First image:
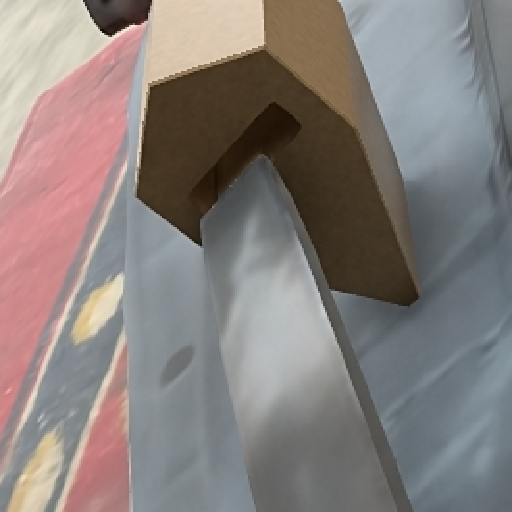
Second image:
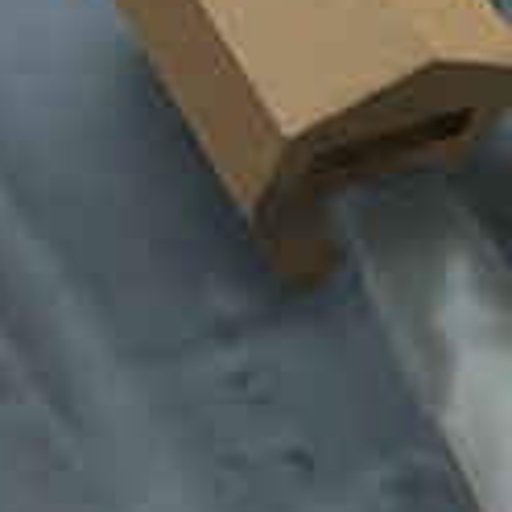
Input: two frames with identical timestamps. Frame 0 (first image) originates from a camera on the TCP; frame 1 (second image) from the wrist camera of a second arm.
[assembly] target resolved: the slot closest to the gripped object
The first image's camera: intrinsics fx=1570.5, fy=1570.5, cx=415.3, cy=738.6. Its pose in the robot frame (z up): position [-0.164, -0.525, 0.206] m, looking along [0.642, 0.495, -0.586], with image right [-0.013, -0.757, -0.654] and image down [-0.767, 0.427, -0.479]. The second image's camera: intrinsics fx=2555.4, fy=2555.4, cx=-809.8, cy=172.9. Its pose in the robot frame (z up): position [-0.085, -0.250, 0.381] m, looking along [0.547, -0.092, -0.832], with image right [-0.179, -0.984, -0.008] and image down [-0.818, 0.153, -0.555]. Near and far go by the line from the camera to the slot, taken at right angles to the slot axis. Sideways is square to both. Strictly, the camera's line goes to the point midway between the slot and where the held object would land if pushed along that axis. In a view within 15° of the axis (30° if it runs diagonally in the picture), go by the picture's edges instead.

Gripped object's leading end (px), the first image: (235, 190)
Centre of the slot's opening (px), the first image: (243, 162)
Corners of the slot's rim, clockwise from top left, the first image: (272, 98), (305, 126), (216, 223), (184, 198)
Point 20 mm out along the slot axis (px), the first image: (244, 227)
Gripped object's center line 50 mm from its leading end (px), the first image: (296, 399)
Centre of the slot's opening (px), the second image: (388, 144)
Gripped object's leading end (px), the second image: (380, 178)
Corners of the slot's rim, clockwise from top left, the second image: (313, 154), (478, 105), (461, 134), (298, 182)
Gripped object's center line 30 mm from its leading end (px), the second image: (504, 403)
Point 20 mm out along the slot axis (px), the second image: (476, 279)
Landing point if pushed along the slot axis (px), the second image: (364, 153)
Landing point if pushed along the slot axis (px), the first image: (234, 178)

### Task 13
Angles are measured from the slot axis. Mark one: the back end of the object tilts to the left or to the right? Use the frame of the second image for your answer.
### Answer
left

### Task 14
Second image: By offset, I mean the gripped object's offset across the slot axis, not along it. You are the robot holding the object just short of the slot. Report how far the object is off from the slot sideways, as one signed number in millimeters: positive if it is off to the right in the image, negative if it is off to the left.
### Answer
-2.8 mm

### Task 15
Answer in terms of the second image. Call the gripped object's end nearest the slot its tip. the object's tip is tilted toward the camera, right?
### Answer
yes

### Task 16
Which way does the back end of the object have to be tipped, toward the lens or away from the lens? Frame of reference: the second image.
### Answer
Toward the lens

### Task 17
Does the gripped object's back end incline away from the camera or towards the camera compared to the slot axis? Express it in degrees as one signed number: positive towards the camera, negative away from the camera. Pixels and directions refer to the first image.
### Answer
-5.8

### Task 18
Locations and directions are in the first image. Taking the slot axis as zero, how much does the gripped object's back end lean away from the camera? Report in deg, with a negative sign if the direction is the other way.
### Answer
5.8
